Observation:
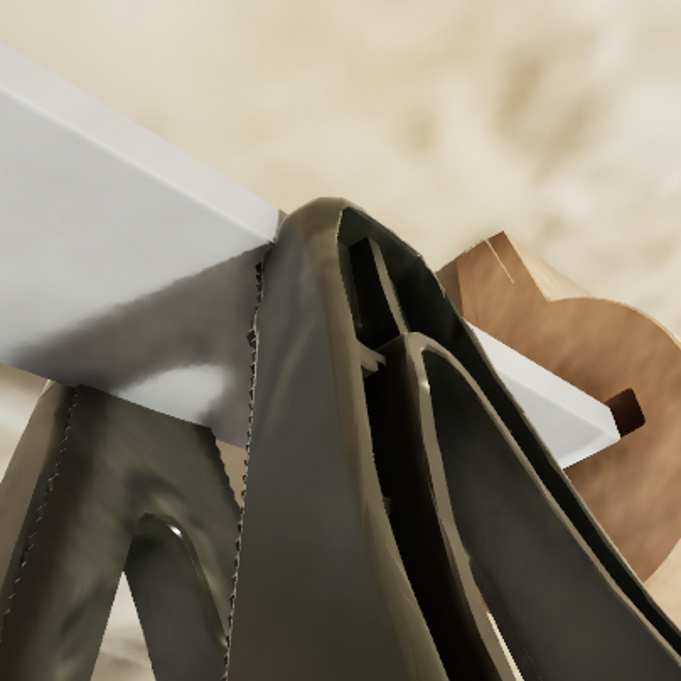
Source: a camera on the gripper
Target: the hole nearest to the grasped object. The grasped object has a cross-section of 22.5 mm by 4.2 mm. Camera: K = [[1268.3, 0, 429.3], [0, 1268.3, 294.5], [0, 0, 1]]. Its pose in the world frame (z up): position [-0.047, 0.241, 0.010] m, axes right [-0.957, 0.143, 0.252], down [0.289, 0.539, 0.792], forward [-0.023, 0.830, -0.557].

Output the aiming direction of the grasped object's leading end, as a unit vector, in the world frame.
[-0.44, 0.90, -0.04]

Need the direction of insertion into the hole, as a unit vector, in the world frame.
[-0.46, 0.89, 0.00]

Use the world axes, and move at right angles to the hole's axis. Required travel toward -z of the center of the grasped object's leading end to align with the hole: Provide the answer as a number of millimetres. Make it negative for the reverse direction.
+1.4

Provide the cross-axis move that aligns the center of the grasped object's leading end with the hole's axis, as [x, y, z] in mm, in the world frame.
[-1.8, -1.0, -1.4]

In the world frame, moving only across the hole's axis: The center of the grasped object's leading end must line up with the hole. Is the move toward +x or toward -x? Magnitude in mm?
-x, 1.8 mm

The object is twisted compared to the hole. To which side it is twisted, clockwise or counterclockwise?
Clockwise

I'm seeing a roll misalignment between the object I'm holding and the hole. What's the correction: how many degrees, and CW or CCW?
2° CCW

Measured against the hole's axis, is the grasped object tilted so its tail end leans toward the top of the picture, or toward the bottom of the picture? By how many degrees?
0 deg

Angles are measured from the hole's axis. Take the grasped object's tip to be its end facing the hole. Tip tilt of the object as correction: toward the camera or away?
As correction, the tip should be tilted 3° toward the camera.

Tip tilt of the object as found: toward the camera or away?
As found, the tip is tilted 3° away from the camera.
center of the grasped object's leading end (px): [529, 467]
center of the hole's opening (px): [552, 453]
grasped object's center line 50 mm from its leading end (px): [229, 327]
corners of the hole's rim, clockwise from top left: [464, 482], [631, 386], [647, 423], [475, 518]
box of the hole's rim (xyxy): [464, 386, 647, 518]
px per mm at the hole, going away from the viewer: 7.5
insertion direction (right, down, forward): [0.57, 0.34, 0.75]
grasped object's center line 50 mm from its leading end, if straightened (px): [213, 318]
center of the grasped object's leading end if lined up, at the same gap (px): [541, 448]
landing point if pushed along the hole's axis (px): [540, 472]
